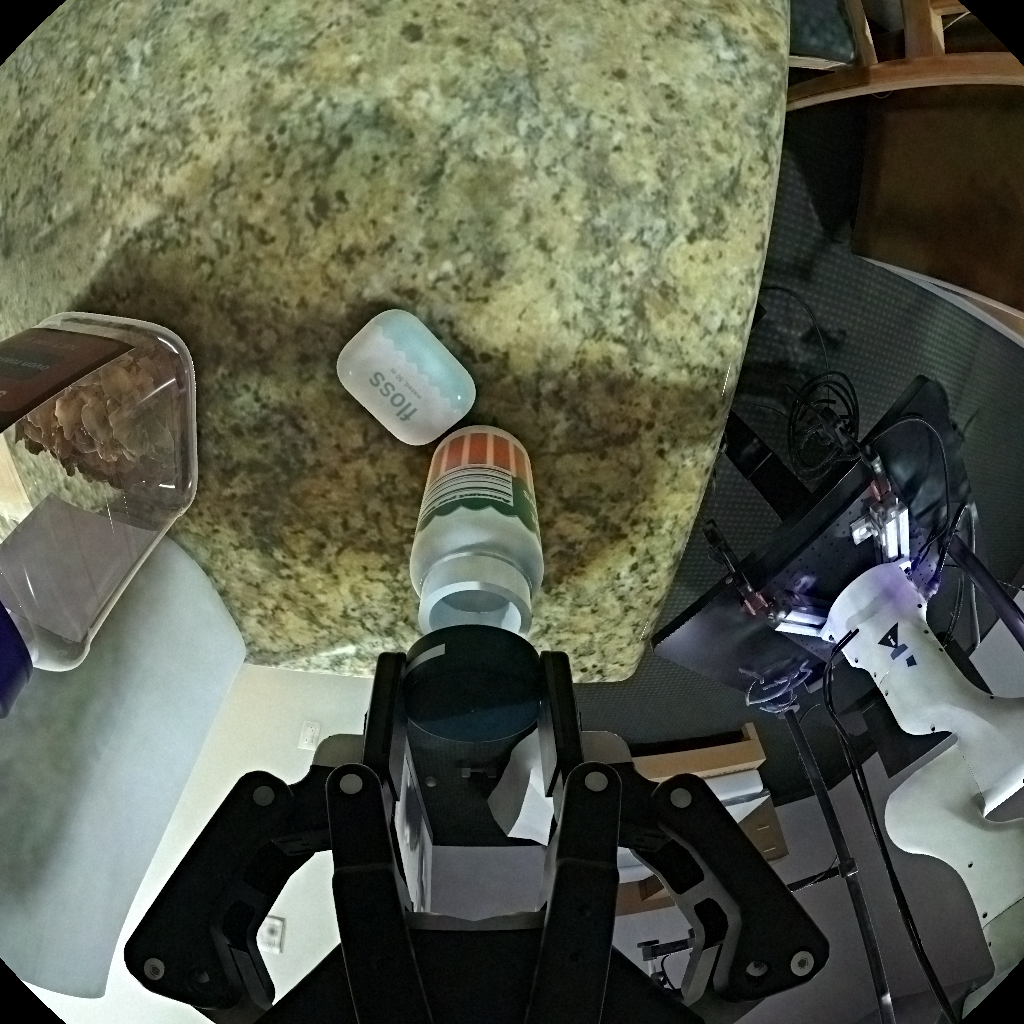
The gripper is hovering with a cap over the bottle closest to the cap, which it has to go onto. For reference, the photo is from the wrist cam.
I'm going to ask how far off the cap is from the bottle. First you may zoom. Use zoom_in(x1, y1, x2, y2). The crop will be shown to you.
zoom_in(360, 560, 590, 790)
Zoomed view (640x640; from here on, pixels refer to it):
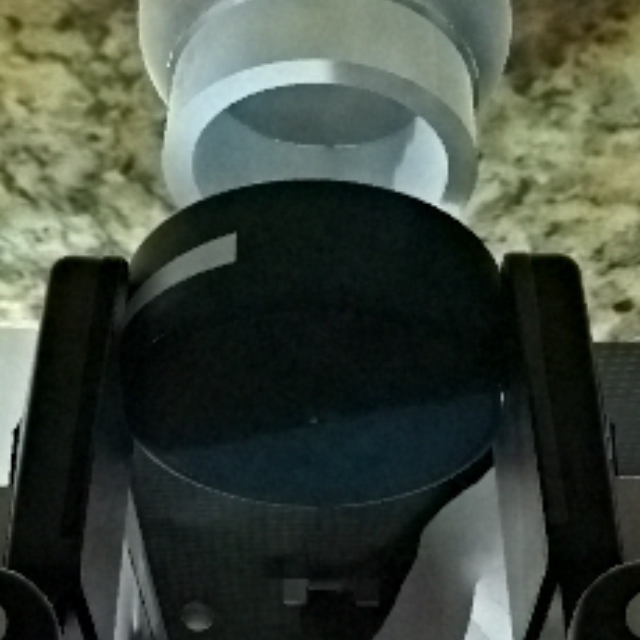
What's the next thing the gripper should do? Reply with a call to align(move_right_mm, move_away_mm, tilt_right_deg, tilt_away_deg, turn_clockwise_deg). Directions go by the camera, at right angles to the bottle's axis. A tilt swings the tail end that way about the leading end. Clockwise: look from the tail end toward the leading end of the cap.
align(0.4, 4.6, -1, 2, 0)
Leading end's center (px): (313, 305)
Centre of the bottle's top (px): (319, 174)
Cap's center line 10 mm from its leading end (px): (313, 381)
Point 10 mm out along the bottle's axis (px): (318, 238)
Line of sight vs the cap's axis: 52°
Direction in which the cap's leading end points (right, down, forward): [-0.06, -0.54, 0.84]
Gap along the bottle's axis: 22.9 mm
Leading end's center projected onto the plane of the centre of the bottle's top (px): (316, 148)
